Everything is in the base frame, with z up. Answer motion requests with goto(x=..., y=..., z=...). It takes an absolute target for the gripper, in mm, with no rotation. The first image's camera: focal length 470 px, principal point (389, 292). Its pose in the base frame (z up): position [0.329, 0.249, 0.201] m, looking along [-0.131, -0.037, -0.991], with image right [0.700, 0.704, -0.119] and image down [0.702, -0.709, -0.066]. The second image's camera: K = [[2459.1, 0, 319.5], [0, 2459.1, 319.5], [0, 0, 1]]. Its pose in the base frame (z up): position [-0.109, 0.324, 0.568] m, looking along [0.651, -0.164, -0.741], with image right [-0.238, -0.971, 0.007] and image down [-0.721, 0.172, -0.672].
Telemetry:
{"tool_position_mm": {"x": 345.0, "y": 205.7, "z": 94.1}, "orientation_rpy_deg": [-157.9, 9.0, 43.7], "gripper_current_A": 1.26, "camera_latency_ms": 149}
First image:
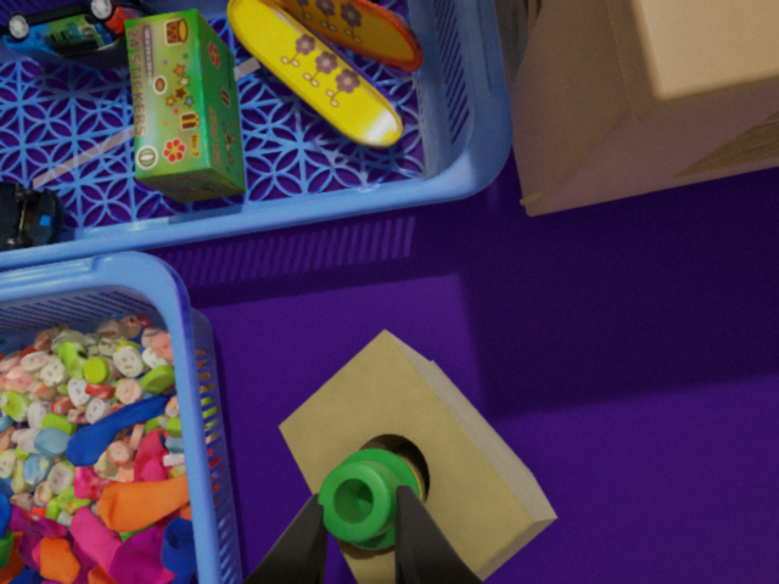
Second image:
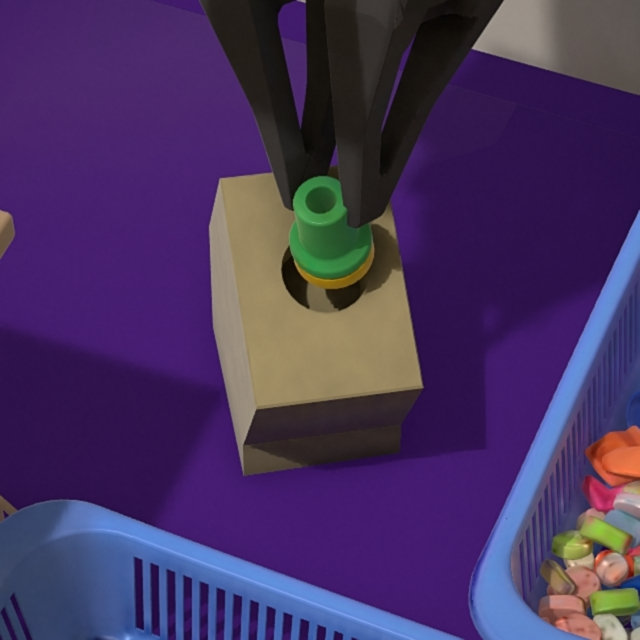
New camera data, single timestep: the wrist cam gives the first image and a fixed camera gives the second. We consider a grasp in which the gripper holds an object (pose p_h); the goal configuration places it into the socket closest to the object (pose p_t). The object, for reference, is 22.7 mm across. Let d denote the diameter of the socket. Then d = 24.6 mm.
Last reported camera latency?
149 ms
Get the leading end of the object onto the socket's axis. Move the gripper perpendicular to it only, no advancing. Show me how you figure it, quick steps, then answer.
Now at {"x": 345.0, "y": 205.7, "z": 94.1}
Move by {"x": -2.7, "y": 2.7, "z": -1.4}
x: 345.0 - 2.7 = 342.3
y: 205.7 + 2.7 = 208.4
z: 94.1 - 1.4 = 92.7
Answer: goto(x=342.3, y=208.4, z=92.7)
